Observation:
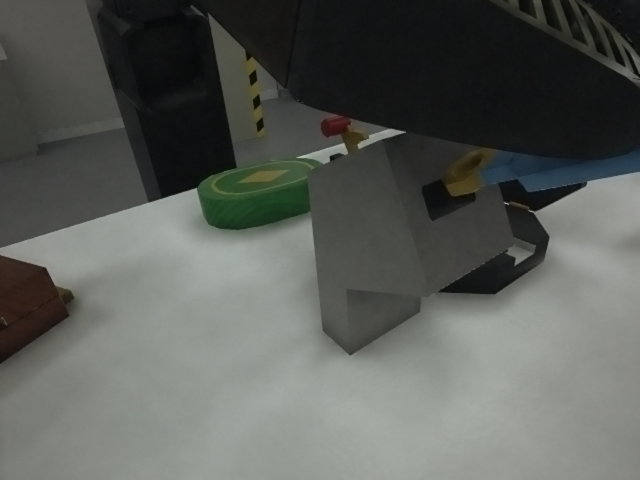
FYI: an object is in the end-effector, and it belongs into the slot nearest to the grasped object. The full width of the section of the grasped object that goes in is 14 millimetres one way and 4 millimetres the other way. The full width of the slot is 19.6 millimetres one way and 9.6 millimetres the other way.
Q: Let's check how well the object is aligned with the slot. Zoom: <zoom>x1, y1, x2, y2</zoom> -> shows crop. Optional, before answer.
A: <zoom>360, 100, 580, 320</zoom>
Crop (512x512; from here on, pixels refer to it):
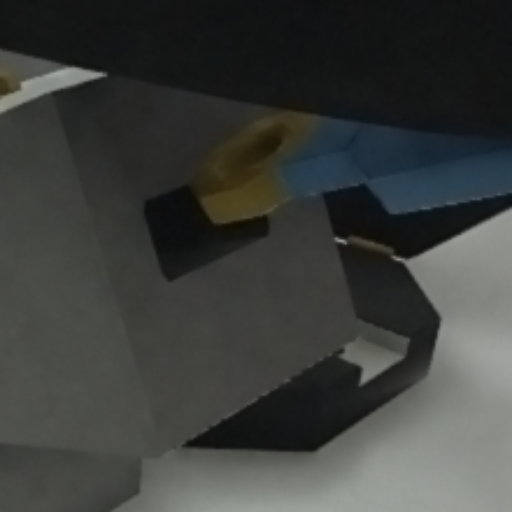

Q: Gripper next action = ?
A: Roll the object 23° clockwise, as seen from its back end. Move the object 4.4 mm down in the image and 4.2 mm farther from the camera. Then guide it straight in.
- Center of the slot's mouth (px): (209, 219)
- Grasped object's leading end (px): (208, 179)
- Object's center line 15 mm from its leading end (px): (329, 147)
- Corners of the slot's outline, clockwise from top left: (140, 203), (251, 158), (272, 233), (165, 284)
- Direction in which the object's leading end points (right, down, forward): [-0.49, 0.07, 0.87]
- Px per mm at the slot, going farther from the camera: 6.0
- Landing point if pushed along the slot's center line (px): (177, 186)
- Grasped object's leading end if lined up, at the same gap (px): (240, 213)
